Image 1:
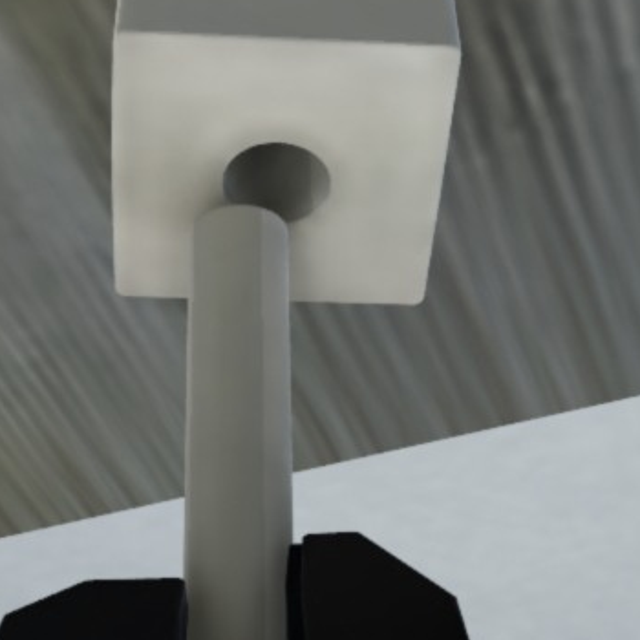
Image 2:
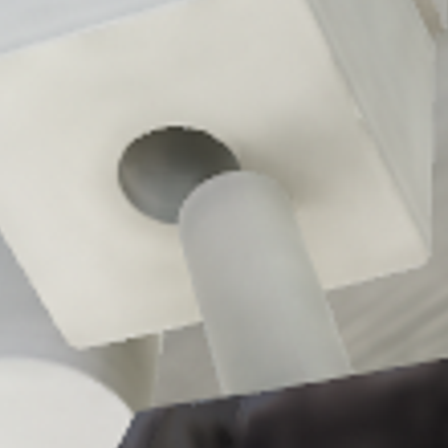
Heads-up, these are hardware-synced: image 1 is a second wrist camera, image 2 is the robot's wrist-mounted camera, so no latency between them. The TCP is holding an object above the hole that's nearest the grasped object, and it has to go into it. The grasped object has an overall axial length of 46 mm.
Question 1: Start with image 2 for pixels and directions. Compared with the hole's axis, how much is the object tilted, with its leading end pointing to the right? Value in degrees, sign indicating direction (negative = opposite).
-14
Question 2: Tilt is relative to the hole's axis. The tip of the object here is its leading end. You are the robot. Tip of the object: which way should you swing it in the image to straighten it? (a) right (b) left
a
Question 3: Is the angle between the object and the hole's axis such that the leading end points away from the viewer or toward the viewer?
away
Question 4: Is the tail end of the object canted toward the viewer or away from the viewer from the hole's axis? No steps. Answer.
toward
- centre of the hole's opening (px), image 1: (276, 185)
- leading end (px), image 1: (238, 226)
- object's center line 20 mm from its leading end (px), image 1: (238, 438)
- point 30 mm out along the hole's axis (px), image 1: (282, 453)
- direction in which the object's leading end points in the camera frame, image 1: [-0.01, -0.85, 0.53]
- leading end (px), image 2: (234, 217)
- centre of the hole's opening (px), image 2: (179, 177)
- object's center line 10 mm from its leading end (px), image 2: (260, 297)
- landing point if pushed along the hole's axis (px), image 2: (236, 198)
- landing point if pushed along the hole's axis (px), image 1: (238, 210)
